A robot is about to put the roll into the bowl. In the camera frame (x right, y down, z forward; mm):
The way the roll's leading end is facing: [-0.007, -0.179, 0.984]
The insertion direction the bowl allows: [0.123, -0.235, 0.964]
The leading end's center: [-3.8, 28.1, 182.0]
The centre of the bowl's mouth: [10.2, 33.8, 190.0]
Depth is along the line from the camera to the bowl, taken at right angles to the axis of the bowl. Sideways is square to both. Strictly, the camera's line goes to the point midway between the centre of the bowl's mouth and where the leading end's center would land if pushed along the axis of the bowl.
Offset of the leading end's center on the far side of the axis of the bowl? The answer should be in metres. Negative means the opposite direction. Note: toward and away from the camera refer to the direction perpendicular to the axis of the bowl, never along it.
-0.0041

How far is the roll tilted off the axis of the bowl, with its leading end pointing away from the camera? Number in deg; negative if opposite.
5.1

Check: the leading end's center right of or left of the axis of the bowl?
Left

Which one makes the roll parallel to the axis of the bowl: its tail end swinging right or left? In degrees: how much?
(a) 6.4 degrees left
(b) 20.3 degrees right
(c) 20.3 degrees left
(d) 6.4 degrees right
a
